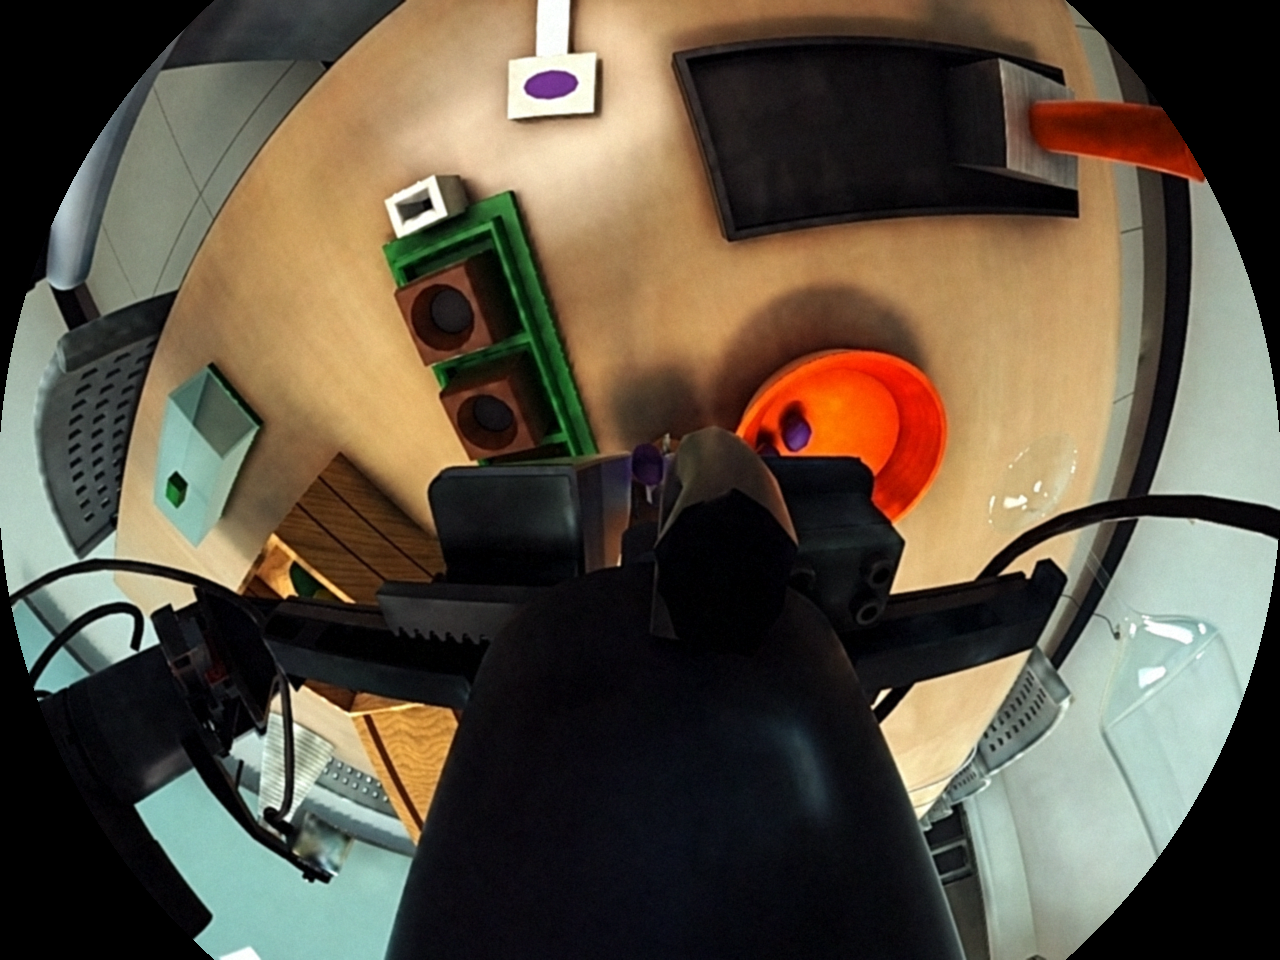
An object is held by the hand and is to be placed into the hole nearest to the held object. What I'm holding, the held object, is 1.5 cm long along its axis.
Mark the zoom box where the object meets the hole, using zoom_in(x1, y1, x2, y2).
zoom_in(610, 420, 730, 540)
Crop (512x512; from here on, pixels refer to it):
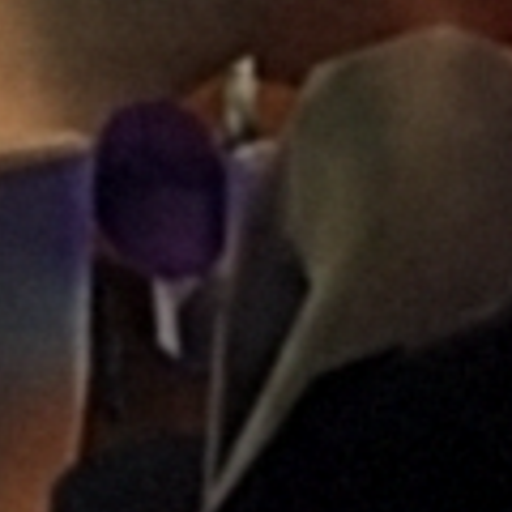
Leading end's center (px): (188, 256)
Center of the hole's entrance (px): (248, 286)
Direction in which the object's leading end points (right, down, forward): [0.28, 0.69, 0.67]
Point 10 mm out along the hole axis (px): (225, 228)
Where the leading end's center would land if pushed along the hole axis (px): (195, 271)

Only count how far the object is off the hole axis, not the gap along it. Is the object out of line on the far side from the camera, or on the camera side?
On the far side from the camera, 3.3 mm.

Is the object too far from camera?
Yes

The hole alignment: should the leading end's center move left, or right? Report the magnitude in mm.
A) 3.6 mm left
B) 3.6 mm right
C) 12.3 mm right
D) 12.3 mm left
B

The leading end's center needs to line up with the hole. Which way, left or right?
Right

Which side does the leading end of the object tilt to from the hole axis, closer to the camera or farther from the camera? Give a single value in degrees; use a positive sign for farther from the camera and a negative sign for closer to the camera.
-16

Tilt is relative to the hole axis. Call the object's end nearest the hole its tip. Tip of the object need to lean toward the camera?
No
